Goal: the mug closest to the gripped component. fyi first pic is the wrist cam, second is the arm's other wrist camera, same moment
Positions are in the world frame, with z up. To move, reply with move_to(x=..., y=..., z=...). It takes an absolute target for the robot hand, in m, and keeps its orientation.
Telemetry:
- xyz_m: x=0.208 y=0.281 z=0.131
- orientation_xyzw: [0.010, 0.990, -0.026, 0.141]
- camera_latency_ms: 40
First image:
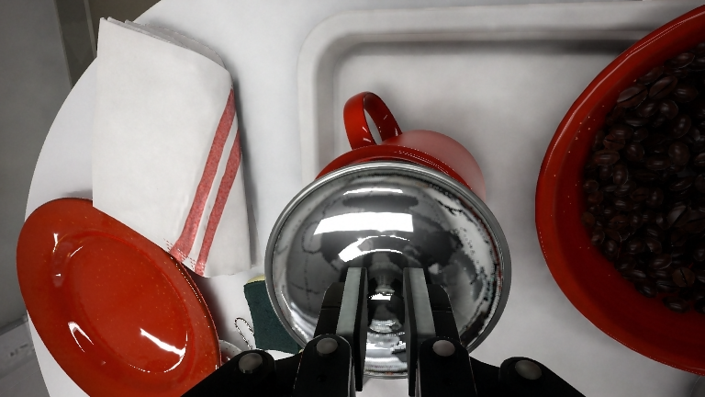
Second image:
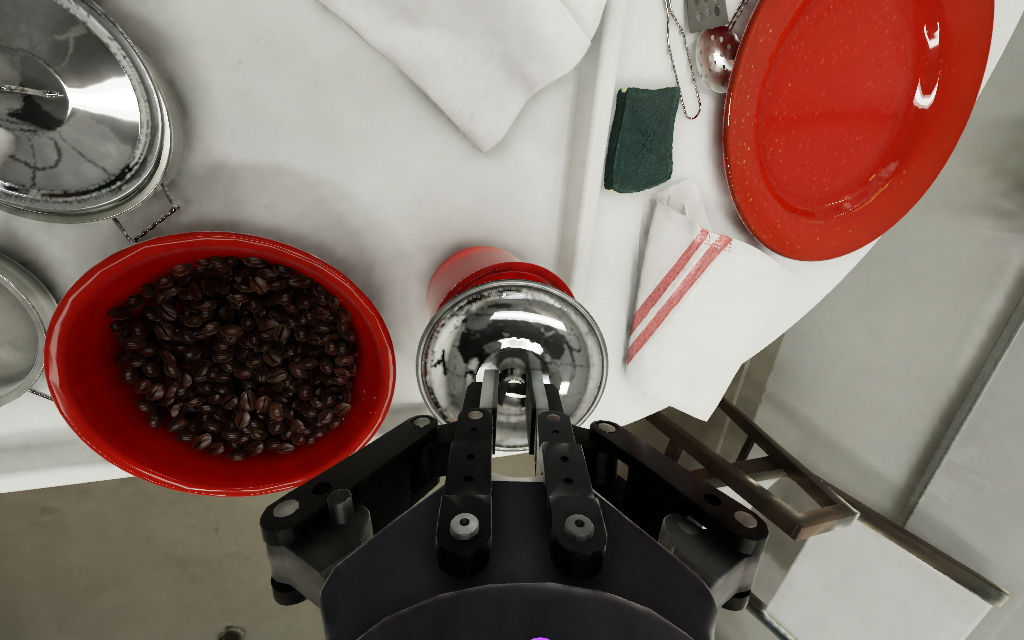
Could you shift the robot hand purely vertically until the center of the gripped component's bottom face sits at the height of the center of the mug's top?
move_to(x=0.208, y=0.281, z=0.097)
